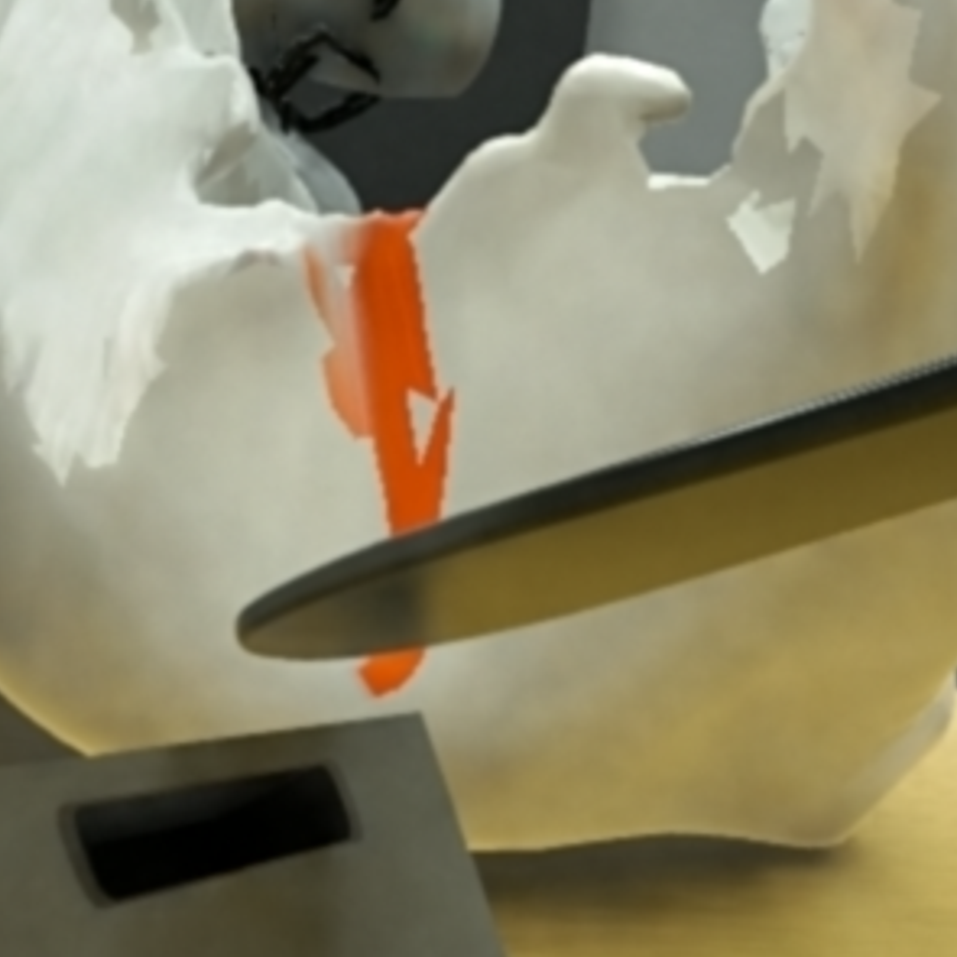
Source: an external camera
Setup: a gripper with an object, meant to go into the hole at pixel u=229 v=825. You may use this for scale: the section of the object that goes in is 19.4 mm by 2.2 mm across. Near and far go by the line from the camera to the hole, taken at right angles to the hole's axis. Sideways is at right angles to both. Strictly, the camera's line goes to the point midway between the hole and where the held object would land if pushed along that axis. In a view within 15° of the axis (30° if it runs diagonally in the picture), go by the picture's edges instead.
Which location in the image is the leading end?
[271, 647]
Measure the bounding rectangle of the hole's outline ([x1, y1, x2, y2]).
[67, 762, 356, 904]
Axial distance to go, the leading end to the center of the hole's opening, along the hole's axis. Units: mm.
1 mm
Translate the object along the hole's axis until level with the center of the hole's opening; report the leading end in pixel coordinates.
[268, 650]
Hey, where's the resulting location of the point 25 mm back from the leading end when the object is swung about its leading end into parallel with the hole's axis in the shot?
[470, 512]
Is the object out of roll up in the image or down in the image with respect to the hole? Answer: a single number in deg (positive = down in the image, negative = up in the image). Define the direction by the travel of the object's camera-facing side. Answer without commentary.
-9
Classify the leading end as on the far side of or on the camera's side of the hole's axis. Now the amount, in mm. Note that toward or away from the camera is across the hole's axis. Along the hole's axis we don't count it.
14 mm to the far side
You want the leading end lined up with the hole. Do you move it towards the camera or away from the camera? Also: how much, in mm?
14 mm towards
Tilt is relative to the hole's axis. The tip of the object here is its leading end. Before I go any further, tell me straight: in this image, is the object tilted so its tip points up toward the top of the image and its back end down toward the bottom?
Yes
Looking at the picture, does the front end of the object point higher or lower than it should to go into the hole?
higher
